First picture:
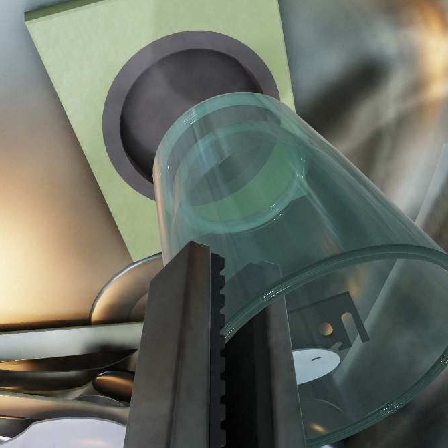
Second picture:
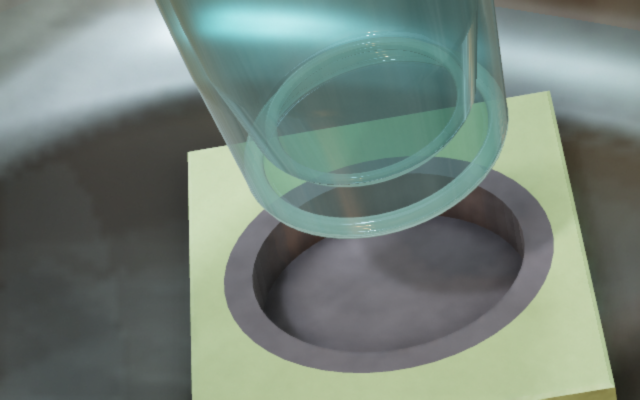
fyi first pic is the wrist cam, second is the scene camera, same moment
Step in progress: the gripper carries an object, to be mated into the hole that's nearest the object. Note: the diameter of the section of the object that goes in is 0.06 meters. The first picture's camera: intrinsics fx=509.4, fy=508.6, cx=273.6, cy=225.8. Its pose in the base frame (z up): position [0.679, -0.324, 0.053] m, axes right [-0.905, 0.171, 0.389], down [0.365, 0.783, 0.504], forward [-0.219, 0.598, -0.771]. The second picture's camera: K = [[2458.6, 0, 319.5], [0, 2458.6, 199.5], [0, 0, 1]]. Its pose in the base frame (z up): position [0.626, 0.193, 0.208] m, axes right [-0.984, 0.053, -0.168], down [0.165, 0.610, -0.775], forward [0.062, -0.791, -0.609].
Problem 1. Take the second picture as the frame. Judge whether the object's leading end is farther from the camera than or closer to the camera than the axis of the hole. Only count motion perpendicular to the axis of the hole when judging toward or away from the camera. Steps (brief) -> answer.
The second picture: leading end at (377, 145), hole at (387, 259)
The first picture: leading end at (233, 165), hole at (197, 126)
Let g be the gap along the axis, d the offset away from the second picture's camera, and s the offset to the right in the second picture
s ≈ 2.6 mm
In the second picture it looks 24.5 mm out along the axis: 0.78 g + 0.63 d = 24.5
In the first picture it looks 18.6 mm out along the axis: 0.43 g - 0.86 d + 0.27 s = 18.6
Solving: g = 34.3 mm, d = -3.6 mm
Answer: closer

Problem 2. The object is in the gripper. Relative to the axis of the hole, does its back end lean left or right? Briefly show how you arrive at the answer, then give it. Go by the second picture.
Leading end at (377, 145)
30 mm back along its center line: (344, 42)
If it were straight, that would be at (355, 31)
The difference has a component of 12.0 px left
At about 4.82 px/mm, that's 12.0 / 4.82 = 2.5 mm
Its back end leans asin(2.5 / 30) = 5° that way, so its leading end points right
Answer: left

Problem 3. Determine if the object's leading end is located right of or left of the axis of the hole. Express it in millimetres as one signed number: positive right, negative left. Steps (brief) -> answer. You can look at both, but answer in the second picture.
Leading end at (377, 145), hole at (387, 259)
Gap along the axis ≈ 34.4 mm
Pushed straight in, it lands at (401, 266)
Its miss has a component of 11.8 px right
Scale that way ≈ 4.45 px/mm
Offset = 11.8 / 4.45 = 2.7 mm
Answer: 2.7

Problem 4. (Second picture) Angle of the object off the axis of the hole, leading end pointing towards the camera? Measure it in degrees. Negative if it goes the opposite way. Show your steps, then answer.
If it were straight, the object would be seen about 53° from end-on
It's seen about 48° from end-on
Its back end leans 53 - 48 = 5° closer to the camera, so its leading end points farther from the camera
Answer: -5
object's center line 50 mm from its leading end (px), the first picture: (279, 253)
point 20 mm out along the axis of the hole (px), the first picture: (212, 144)
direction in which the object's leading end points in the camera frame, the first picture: [-0.33, -0.61, 0.72]
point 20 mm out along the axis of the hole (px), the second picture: (373, 189)
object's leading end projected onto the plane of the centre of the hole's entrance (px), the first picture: (206, 131)

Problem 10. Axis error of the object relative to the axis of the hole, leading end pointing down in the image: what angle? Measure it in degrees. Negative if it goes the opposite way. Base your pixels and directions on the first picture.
-6
